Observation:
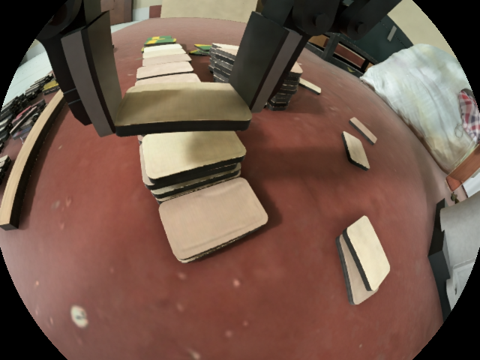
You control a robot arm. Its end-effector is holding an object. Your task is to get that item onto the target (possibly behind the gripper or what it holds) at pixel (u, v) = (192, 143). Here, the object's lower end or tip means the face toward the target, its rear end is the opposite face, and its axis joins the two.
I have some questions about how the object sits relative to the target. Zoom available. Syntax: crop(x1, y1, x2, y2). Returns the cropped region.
crop(50, 50, 280, 280)
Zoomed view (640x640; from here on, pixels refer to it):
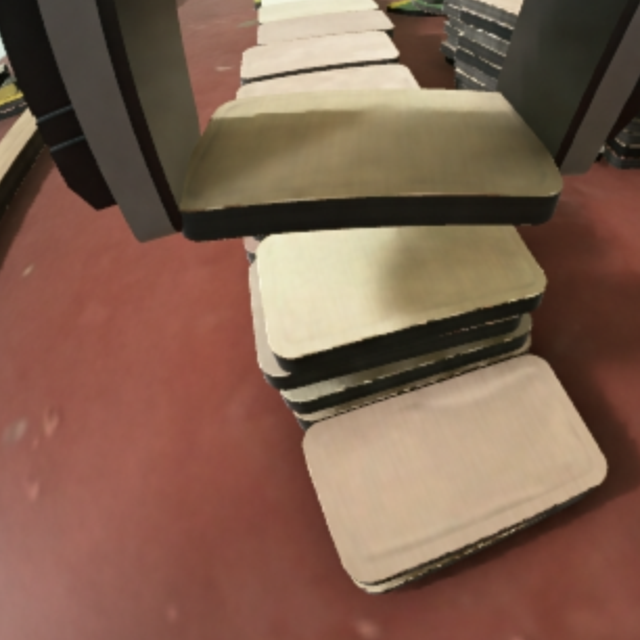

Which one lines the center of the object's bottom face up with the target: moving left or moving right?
right

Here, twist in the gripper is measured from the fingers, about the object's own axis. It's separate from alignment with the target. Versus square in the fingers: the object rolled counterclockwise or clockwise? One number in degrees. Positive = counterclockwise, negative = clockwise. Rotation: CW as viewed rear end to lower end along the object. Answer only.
-10

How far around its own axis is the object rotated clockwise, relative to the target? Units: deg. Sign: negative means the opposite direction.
+13

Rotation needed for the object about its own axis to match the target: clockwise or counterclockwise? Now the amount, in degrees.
counterclockwise, 13 degrees

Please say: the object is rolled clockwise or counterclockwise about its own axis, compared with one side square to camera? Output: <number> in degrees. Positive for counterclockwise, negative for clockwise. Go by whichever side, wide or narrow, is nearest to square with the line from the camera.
-1

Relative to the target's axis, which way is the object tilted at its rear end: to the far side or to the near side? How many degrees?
0 degrees

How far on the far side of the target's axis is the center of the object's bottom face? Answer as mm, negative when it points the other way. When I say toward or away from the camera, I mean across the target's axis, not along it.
-2.5

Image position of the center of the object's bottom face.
(367, 162)

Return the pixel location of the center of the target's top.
(396, 260)

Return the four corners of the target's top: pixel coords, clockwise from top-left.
(253, 237), (491, 190), (557, 291), (271, 365)

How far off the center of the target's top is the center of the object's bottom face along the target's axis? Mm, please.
21.7 mm

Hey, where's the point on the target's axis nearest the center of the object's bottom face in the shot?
(399, 152)

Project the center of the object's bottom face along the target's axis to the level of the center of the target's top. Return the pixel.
(371, 271)
